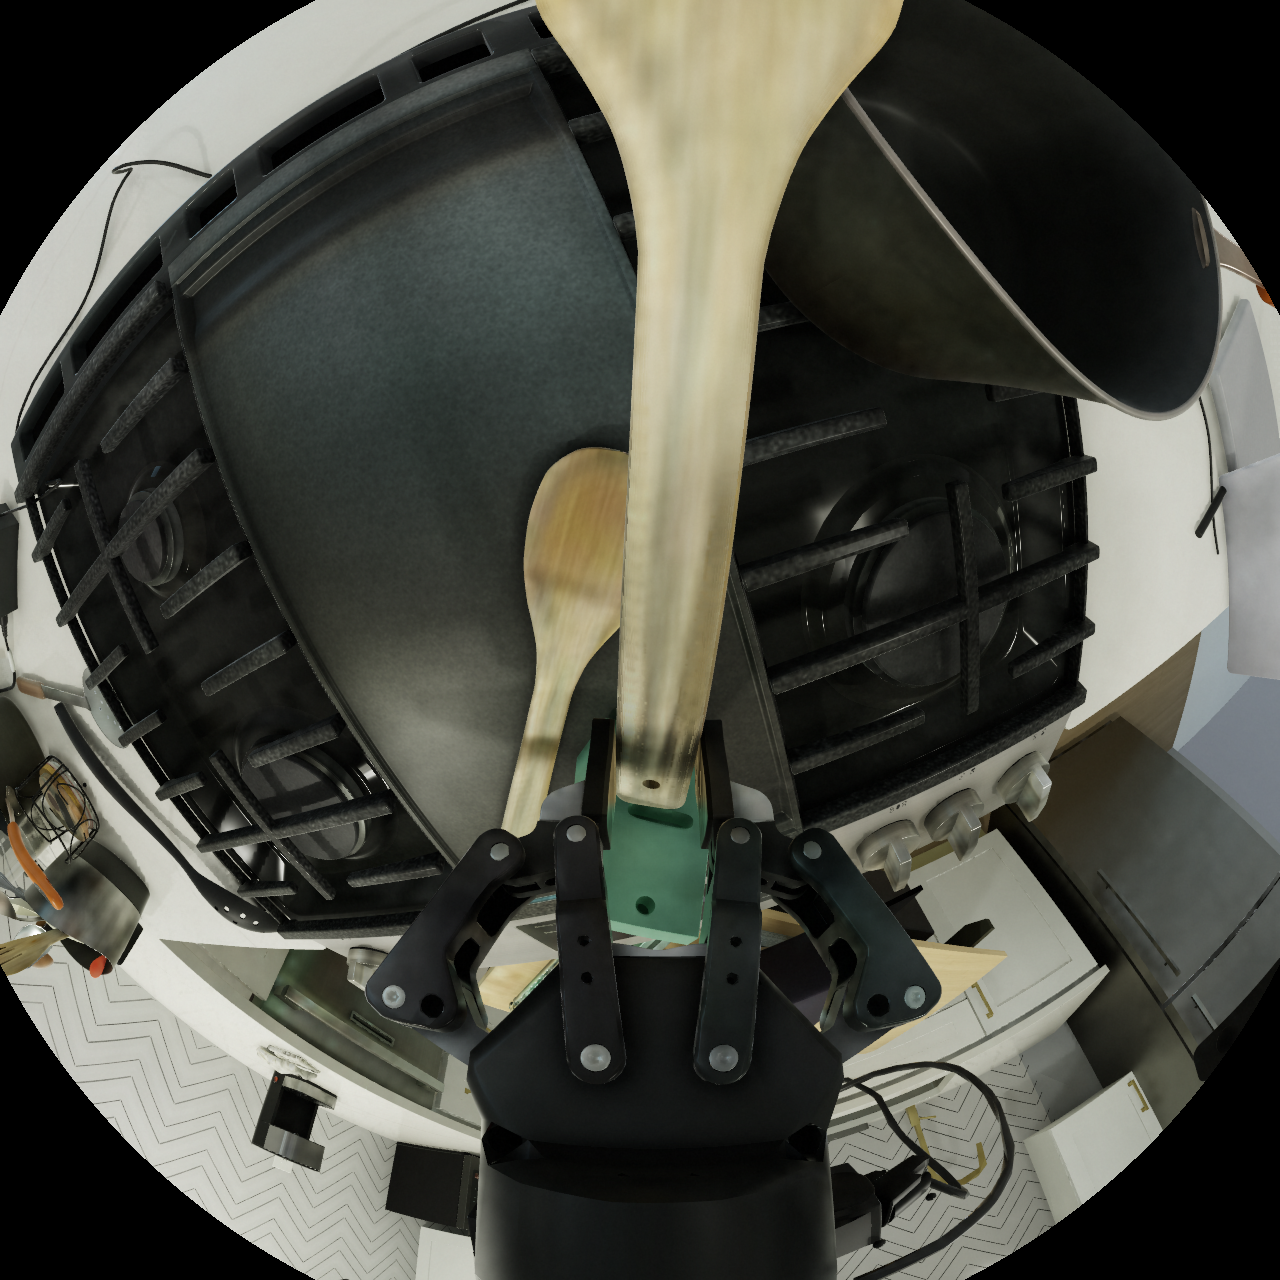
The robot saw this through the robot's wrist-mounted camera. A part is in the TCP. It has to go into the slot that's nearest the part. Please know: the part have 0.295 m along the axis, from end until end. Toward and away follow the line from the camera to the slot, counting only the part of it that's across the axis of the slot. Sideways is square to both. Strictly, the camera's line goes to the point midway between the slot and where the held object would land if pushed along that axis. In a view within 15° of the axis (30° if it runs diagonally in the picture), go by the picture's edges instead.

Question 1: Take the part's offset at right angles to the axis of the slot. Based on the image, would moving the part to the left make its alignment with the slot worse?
Yes
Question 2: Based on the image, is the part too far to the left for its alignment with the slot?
Yes
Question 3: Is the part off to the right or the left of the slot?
It's off to the left.
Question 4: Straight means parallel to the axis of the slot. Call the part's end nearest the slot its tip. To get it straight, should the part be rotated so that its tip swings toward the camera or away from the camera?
Toward the camera
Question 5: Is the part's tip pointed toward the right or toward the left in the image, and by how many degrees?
Toward the right, 8°
